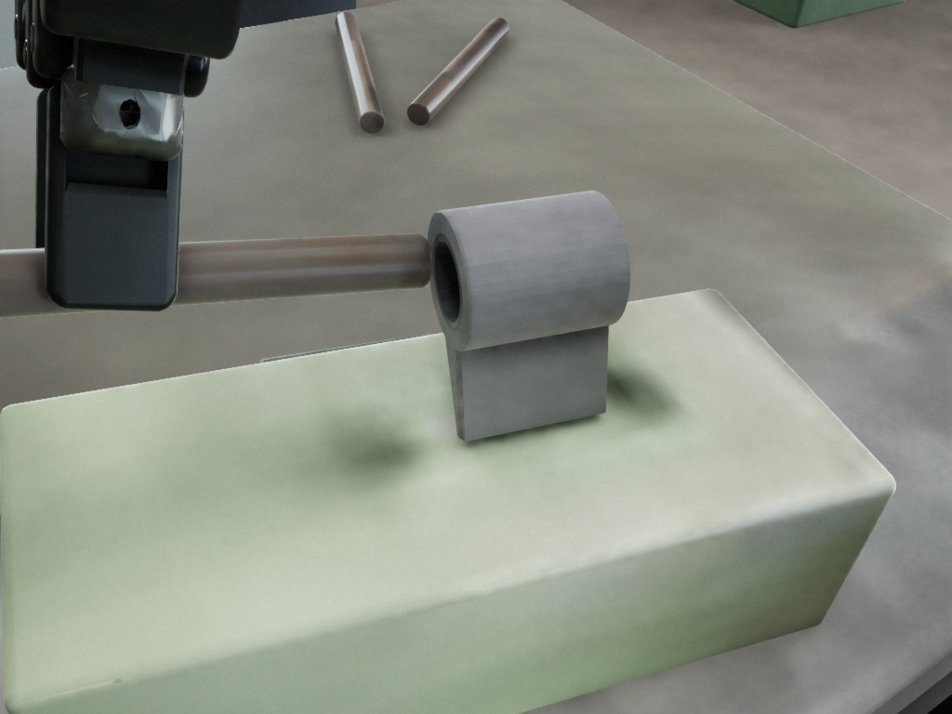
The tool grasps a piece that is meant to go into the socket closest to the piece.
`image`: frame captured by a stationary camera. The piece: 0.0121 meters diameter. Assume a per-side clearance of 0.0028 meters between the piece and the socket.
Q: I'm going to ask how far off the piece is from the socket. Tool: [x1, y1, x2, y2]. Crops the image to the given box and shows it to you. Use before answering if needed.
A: [210, 110, 490, 390]
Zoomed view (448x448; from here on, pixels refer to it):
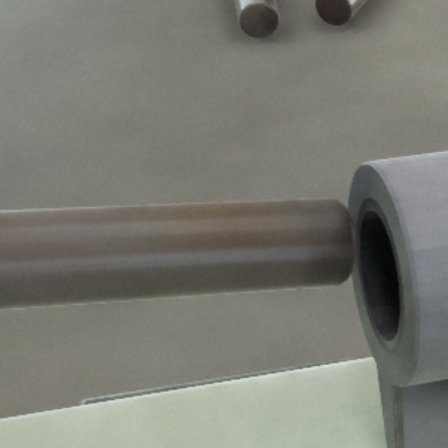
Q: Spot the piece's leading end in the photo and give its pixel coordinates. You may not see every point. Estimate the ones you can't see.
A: [339, 241]
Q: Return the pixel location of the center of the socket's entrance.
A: [379, 275]
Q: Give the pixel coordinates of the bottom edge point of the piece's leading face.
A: [343, 286]
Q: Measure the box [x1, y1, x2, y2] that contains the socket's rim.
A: [360, 209, 399, 341]
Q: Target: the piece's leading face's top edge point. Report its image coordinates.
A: [336, 197]
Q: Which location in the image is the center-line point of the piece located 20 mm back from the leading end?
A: [201, 249]
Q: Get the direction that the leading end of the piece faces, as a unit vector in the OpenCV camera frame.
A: [0.88, -0.10, 0.46]
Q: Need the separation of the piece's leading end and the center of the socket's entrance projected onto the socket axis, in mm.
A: 3.2
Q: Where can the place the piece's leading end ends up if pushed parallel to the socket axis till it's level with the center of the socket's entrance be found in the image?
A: [362, 238]
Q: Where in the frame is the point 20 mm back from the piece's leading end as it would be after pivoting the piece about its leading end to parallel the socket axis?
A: [196, 262]
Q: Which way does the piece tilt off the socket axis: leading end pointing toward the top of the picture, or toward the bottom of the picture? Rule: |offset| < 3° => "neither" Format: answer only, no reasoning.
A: Down
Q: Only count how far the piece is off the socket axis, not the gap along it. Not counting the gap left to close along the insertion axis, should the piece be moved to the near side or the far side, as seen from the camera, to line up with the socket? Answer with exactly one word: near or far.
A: near
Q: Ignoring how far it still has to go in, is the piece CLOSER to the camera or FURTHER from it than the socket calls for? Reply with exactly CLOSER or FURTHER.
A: FURTHER
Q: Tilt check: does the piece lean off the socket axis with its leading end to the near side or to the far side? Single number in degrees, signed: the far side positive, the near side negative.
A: 11
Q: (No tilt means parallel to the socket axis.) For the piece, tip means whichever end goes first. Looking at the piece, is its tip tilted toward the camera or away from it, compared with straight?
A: away
